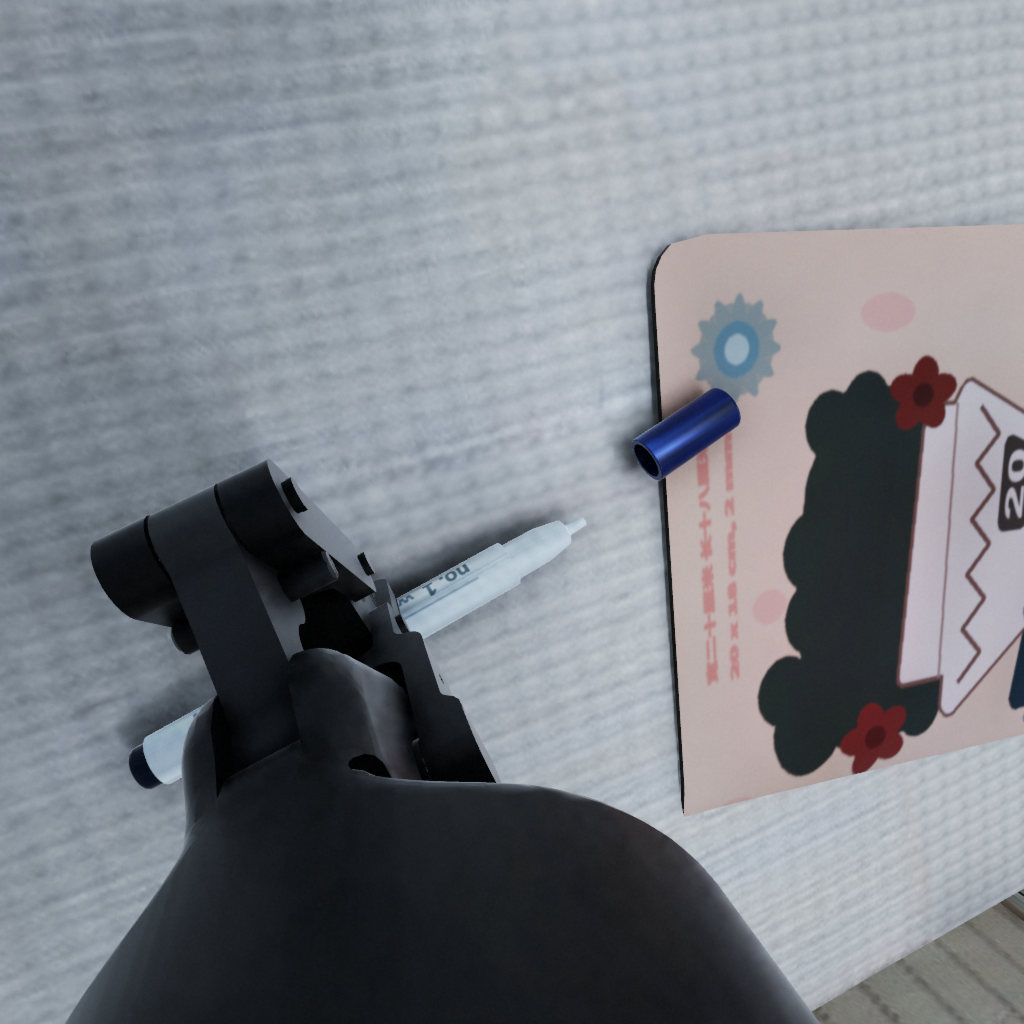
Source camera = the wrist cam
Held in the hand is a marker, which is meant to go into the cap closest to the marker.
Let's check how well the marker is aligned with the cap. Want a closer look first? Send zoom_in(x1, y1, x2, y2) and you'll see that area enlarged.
zoom_in(480, 440, 710, 670)
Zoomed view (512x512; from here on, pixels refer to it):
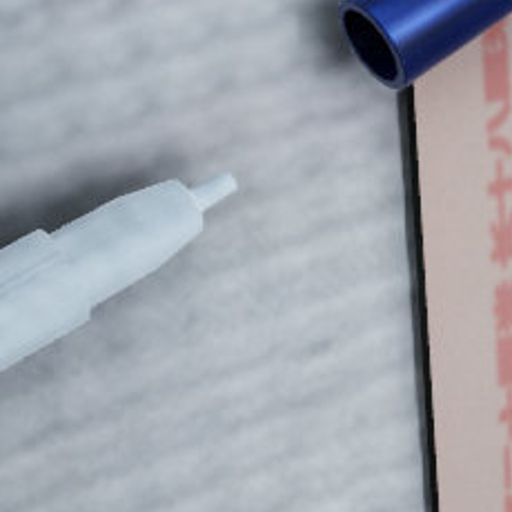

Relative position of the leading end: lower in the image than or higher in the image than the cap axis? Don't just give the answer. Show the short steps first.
Leading end at [231, 180], cap at [370, 45]
Gap along the axis ≈ 26.1 mm
Pushed straight in, it lands at [383, 76]
Its miss has a component of 32.8 px toward the bottom of the picture
Scale that way ≈ 7.28 px/mm
Offset = 32.8 / 7.28 = 4.5 mm
Answer: lower

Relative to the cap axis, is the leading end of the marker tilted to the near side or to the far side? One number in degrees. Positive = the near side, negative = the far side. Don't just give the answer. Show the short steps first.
If it were straight, the marker would be seen about 77° from end-on
It's seen about 73° from end-on
Its back end leans 77 - 73 = 4° to the near side, so its leading end points to the far side
Answer: -4

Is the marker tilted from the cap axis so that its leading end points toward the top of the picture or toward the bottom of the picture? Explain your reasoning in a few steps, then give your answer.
Leading end at [231, 180]
30 mm back along its center line: [40, 287]
If it were straight, that would be at [49, 304]
The difference has a component of 19.1 px toward the top of the picture
At about 7.58 px/mm, that's 19.1 / 7.58 = 2.5 mm
Its back end leans asin(2.5 / 30) = 5° that way, so its leading end points toward the bottom of the picture
Answer: down
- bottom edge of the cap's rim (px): [394, 80]
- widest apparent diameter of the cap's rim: 85 px
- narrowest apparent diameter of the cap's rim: 30 px
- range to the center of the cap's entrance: 20.8 cm
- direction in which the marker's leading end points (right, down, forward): [0.86, -0.47, 0.21]
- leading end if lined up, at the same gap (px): [216, 150]
